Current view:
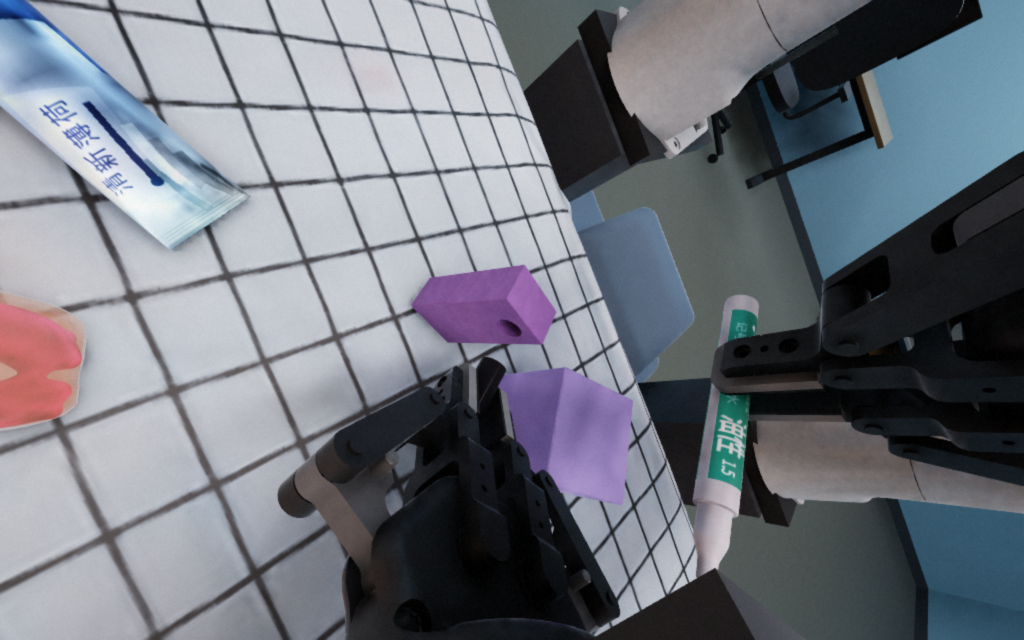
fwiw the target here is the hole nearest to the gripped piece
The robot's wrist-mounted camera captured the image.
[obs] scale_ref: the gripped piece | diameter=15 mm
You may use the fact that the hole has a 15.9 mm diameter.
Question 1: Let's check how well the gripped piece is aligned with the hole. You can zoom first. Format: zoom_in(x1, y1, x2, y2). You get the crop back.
zoom_in(450, 310, 560, 420)
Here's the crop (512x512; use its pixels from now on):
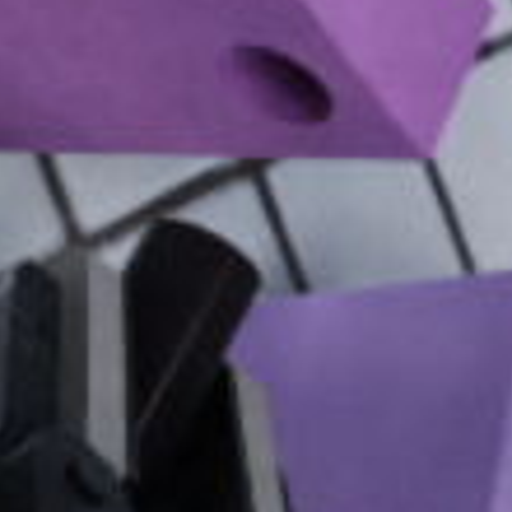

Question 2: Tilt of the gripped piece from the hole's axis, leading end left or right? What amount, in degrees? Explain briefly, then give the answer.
Leading end at (203, 255)
10 mm back along its center line: (164, 329)
If it were straight, that would be at (166, 329)
The difference has a component of 2.0 px left
At about 8.99 px/mm, that's 2.0 / 8.99 = 0.2 mm
Its back end leans asin(0.2 / 10) = 1° that way, so its leading end points right
Answer: Right, 1°

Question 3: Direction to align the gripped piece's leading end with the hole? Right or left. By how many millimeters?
Left, 1.7 mm

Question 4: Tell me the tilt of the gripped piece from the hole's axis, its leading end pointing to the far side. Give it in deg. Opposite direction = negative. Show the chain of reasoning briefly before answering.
If it were straight, the gripped piece would be seen about 67° from end-on
It's seen about 67° from end-on
Its back end leans 67 - 67 = 0°
Answer: 0

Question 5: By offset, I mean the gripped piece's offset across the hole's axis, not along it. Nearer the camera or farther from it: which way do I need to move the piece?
Farther from it.

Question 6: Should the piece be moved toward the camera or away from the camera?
away from the camera
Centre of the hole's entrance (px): (272, 85)
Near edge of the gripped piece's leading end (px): (215, 231)
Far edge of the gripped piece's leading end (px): (192, 277)
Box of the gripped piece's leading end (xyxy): [144, 216, 263, 292]
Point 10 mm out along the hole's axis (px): (239, 150)
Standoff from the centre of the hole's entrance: 26.2 mm
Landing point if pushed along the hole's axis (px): (293, 75)
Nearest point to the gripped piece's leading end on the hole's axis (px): (183, 262)
